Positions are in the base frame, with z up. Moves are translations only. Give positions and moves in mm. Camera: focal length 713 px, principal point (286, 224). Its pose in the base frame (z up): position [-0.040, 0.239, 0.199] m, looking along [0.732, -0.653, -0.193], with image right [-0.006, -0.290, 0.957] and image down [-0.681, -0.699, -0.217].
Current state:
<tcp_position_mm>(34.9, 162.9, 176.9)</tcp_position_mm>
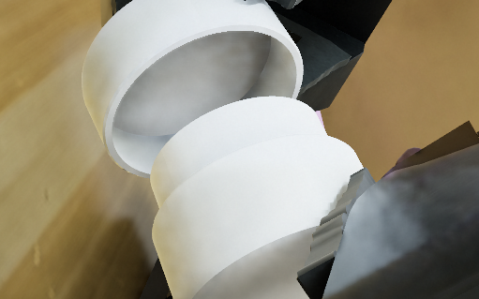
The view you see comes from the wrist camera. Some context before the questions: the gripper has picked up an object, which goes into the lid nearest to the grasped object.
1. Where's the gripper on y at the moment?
162.9
